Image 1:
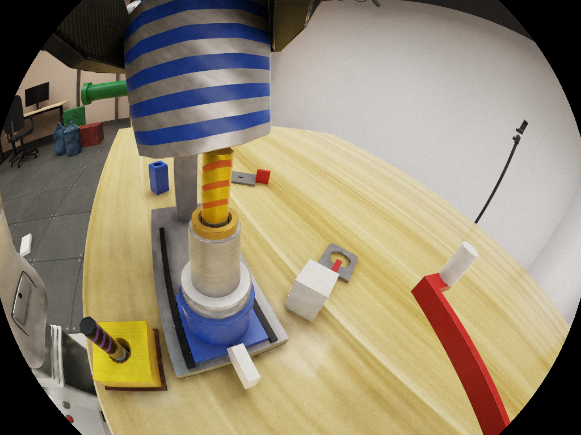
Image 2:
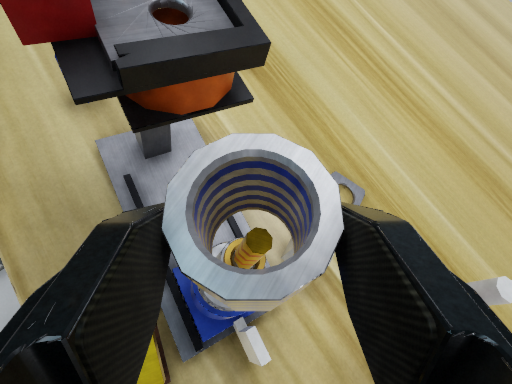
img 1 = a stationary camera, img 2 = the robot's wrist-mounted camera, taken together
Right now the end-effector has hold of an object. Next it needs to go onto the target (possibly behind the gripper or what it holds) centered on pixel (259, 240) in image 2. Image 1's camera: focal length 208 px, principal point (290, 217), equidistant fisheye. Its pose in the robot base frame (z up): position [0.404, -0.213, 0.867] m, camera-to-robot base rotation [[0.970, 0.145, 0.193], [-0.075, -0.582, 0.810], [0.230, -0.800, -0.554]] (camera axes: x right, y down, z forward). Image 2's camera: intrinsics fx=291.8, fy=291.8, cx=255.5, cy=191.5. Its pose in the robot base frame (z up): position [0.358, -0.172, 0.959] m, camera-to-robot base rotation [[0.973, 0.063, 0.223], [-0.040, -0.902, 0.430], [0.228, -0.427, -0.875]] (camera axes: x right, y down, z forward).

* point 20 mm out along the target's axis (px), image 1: (225, 97)
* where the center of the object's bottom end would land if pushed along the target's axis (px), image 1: (203, 152)

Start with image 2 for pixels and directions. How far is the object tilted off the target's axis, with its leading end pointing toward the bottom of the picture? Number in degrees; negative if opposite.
-1

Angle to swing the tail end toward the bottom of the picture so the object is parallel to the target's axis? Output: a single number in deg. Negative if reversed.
-1

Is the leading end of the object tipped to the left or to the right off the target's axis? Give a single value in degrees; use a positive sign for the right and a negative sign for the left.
+13

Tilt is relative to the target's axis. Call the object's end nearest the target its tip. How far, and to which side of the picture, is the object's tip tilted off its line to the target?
13° to the right
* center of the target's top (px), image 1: (218, 149)

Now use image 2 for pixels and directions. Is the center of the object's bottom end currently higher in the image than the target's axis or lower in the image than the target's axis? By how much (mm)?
lower, 5.3 mm

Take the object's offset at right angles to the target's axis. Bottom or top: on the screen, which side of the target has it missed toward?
bottom

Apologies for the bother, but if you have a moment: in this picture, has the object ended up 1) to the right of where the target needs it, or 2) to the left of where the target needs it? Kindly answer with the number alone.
2
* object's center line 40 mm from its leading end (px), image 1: (198, 23)
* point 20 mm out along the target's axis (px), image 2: (272, 225)
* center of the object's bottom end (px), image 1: (204, 134)
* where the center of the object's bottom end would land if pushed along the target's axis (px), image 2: (249, 252)
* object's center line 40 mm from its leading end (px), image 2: (253, 211)
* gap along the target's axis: 6.7 mm
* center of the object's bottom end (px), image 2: (253, 248)

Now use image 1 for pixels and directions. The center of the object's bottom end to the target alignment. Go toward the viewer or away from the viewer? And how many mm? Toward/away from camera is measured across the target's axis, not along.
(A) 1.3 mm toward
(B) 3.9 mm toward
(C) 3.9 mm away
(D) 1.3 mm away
C

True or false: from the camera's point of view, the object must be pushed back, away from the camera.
True
